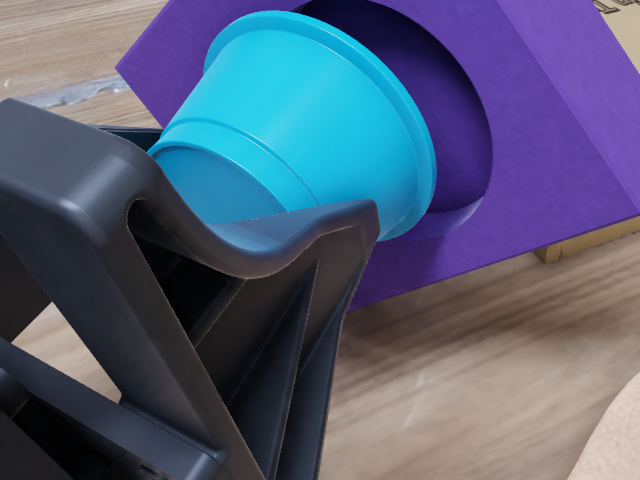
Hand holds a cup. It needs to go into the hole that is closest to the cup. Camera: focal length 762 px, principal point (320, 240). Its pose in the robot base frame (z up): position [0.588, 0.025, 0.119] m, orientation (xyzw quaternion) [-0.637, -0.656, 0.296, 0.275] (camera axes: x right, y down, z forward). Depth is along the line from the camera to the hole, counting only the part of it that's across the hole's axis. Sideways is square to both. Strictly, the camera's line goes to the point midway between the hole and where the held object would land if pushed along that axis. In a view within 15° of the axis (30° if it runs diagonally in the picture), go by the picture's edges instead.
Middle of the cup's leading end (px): (316, 134)
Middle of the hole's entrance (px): (366, 128)
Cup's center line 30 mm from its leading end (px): (254, 199)
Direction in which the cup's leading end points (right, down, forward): [0.53, -0.65, 0.54]
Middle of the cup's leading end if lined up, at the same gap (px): (349, 144)
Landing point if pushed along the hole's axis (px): (332, 119)

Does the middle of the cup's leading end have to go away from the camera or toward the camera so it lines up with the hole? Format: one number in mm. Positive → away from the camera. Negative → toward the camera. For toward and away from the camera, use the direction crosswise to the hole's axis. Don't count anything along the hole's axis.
-7.4

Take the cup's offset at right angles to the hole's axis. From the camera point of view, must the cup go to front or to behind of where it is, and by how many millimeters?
To front, 7.4 mm

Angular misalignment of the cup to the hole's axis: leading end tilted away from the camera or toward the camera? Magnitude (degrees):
Toward, 4 deg

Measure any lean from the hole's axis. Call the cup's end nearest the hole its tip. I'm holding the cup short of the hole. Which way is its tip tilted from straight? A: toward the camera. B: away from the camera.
A

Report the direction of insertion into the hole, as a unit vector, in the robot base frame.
[-0.85, 0.52, 0.00]

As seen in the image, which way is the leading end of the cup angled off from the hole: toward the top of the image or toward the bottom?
top

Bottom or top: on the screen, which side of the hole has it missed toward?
top

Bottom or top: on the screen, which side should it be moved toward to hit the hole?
bottom

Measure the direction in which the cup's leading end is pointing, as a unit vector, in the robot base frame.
[-0.86, 0.51, 0.10]
